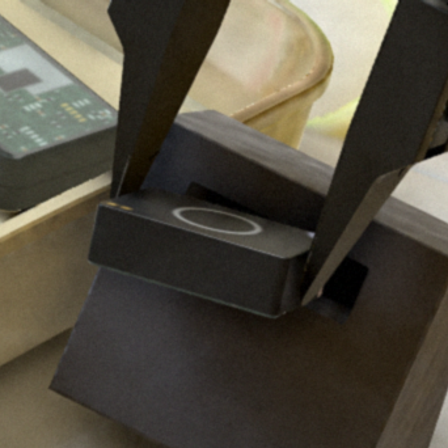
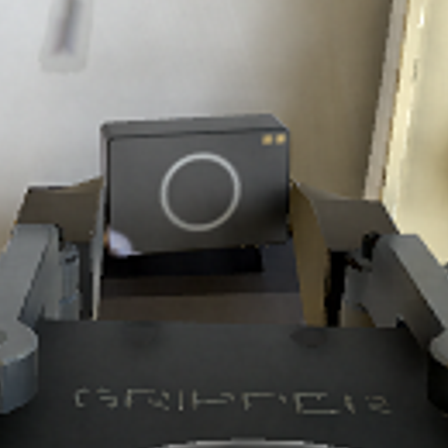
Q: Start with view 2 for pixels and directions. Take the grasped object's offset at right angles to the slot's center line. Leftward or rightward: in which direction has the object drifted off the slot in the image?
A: Rightward
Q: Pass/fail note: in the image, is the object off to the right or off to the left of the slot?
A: Off to the right
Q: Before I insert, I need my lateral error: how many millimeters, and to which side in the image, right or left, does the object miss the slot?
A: 4.9 mm, right
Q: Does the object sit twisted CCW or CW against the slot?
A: It sits twisted 10° CCW.
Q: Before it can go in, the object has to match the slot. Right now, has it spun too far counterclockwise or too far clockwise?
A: counterclockwise
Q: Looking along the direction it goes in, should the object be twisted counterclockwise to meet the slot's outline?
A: No.
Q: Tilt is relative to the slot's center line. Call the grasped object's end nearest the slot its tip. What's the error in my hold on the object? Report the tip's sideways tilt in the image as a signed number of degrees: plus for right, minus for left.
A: -2°
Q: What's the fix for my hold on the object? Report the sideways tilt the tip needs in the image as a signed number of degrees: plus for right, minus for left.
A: 2°
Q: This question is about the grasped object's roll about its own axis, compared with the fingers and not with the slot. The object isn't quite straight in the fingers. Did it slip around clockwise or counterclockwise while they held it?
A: It slipped around counterclockwise, 11 degrees.
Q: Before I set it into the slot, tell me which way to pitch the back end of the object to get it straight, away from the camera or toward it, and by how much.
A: Toward the camera by 4°
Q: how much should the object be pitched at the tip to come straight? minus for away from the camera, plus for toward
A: -4°
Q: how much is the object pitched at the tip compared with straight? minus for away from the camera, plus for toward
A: +4°
